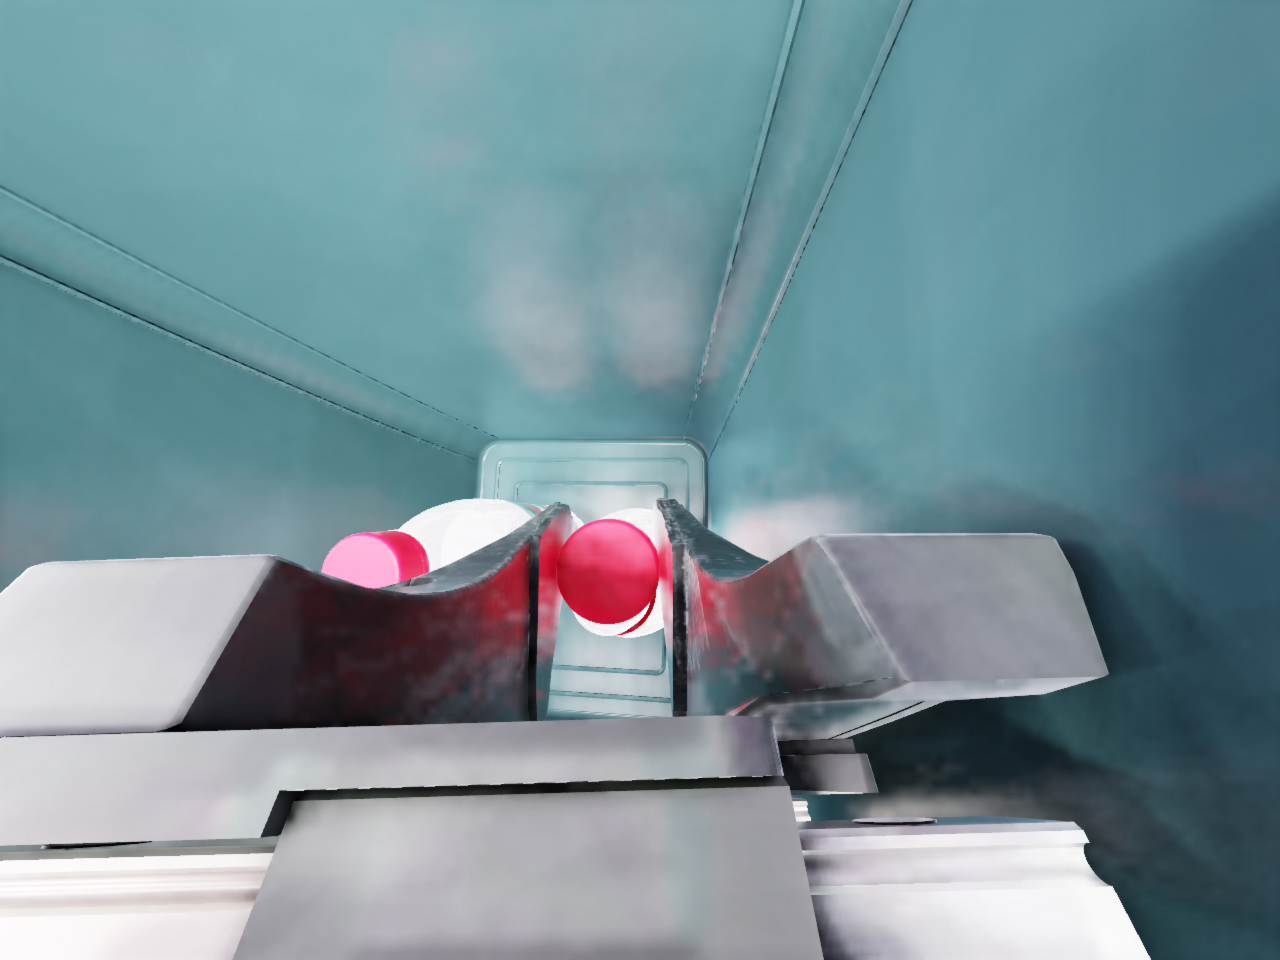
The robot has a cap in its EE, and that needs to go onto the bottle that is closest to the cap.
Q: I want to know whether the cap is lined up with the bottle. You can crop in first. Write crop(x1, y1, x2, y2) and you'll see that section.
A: crop(500, 420, 730, 650)
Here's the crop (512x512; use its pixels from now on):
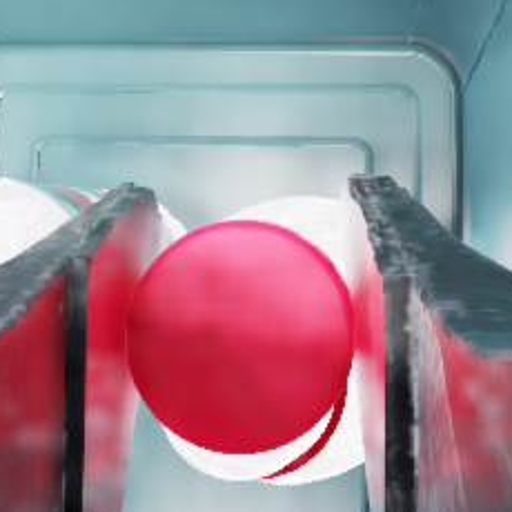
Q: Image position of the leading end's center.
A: (248, 326)
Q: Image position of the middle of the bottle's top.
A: (236, 396)
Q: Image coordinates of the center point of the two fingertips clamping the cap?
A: (245, 159)
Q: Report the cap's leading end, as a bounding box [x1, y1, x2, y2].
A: [141, 219, 355, 437]
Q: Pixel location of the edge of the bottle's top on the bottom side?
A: (236, 482)
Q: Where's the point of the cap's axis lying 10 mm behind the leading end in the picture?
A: (241, 334)
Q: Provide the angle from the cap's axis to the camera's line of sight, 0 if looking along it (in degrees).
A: 7.4
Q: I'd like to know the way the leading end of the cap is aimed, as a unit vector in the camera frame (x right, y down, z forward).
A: [0.02, 0.12, 0.99]
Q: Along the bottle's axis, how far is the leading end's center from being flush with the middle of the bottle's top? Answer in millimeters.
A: Can't tell exactly from nearly end-on: roughly 0 to 10 mm. A look from the side would settle it.
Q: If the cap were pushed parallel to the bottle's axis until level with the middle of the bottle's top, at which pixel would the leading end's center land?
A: (251, 324)
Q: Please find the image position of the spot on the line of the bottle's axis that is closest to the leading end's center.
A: (232, 400)
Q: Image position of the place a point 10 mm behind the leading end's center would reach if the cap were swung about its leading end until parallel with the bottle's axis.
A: (235, 334)
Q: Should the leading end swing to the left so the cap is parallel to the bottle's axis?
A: No
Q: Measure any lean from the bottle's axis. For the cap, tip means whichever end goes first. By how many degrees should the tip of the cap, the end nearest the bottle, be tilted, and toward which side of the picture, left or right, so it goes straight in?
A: 5.0° to the right
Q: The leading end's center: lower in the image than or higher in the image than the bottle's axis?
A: Higher
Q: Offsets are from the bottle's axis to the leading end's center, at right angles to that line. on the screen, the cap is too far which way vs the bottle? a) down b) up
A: b
